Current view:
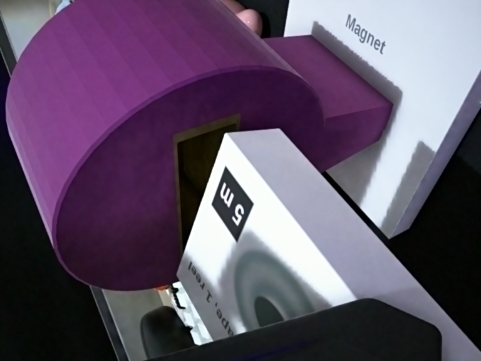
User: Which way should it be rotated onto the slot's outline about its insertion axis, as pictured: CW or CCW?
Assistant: CCW

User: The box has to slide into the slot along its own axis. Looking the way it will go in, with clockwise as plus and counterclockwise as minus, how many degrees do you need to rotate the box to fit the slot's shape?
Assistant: -17°

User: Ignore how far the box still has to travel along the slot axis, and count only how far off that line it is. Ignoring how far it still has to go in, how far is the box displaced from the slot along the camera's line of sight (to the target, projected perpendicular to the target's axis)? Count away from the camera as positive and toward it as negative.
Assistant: -9.4 mm
